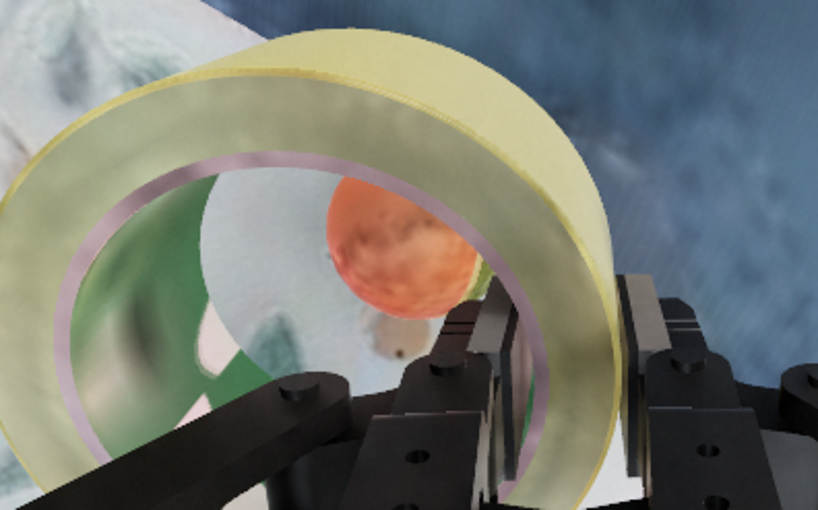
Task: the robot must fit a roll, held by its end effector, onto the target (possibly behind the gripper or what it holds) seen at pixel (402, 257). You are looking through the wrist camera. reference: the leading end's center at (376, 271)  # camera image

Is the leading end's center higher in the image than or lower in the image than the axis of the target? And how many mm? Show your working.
Leading end at (376, 271), target at (402, 257)
Gap along the axis ≈ 19.9 mm
Pushed straight on, it lands at (396, 244)
Its miss has a component of 13.4 px toward the top of the picture
Scale that way ≈ 3.93 px/mm
Offset = 13.4 / 3.93 = 3.4 mm
=> 3.4 mm higher
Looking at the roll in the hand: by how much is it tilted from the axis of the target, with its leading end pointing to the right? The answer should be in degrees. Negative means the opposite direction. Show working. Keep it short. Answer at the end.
Leading end at (376, 271)
30 mm back along its center line: (338, 334)
If it were straight, that would be at (336, 324)
The difference has a component of 0.3 px to the right
At about 5.51 px/mm, that's 0.3 / 5.51 = 0.1 mm
Its rear end leans asin(0.1 / 30) = 0° that way
=> 0
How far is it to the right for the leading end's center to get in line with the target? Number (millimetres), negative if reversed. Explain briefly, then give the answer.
Leading end at (376, 271), target at (402, 257)
Gap along the axis ≈ 19.9 mm
Pushed straight on, it lands at (396, 244)
Its miss has a component of 4.4 px to the left
Scale that way ≈ 4.16 px/mm
Offset = 4.4 / 4.16 = 1.1 mm
=> 1.1
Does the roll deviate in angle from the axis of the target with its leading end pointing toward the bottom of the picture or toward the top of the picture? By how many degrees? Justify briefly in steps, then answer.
Leading end at (376, 271)
30 mm back along its center line: (338, 334)
If it were straight, that would be at (336, 324)
The difference has a component of 10.6 px toward the bottom of the picture
At about 5.03 px/mm, that's 10.6 / 5.03 = 2.1 mm
Its rear end leans asin(2.1 / 30) = 4° that way, so its leading end points toward the top of the picture
=> 4° up
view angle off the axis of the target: 22°
